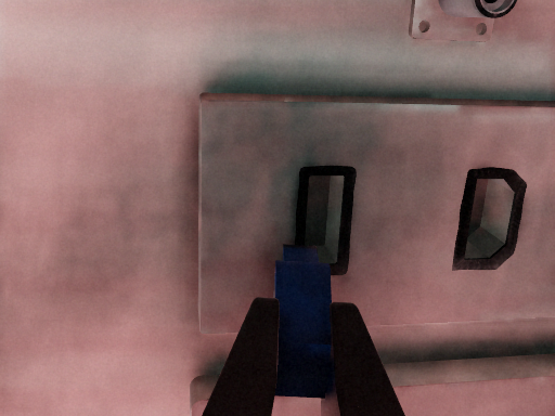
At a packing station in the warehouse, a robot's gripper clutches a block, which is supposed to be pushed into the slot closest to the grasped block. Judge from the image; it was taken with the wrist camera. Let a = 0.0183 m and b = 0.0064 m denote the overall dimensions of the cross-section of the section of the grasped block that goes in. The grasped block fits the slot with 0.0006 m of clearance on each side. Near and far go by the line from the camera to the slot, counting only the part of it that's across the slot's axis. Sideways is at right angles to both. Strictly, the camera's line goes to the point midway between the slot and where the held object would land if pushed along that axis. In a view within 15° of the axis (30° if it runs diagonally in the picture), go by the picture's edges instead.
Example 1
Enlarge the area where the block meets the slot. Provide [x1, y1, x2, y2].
[190, 96, 510, 416]
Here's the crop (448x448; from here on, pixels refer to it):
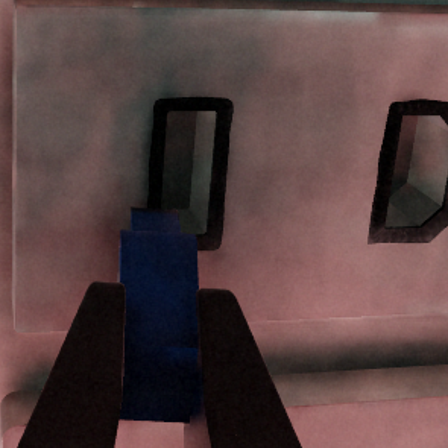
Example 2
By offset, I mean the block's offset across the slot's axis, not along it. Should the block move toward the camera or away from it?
toward
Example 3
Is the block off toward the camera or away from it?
away
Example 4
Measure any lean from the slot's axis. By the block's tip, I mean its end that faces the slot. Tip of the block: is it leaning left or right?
Right.
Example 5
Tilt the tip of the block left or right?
Left
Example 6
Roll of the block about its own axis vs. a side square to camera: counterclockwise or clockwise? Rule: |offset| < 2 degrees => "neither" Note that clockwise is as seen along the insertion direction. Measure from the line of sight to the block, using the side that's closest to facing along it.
Clockwise
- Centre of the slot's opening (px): (187, 175)
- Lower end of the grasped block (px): (149, 268)
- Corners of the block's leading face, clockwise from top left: (130, 207), (177, 209), (167, 326), (122, 324)
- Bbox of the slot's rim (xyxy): [158, 110, 218, 238]
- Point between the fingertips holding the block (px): (148, 303)
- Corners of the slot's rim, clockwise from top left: (166, 110), (218, 110), (207, 236), (158, 238)
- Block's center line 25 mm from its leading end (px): (156, 374)
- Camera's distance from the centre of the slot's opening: 11.8 cm
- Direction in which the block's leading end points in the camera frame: [0.00, -0.34, 0.94]
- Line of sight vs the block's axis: 28 degrees
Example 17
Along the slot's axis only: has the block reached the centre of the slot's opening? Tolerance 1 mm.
No
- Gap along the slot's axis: 7.7 mm
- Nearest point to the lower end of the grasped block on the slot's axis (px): (201, 194)
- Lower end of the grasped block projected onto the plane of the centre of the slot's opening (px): (139, 245)
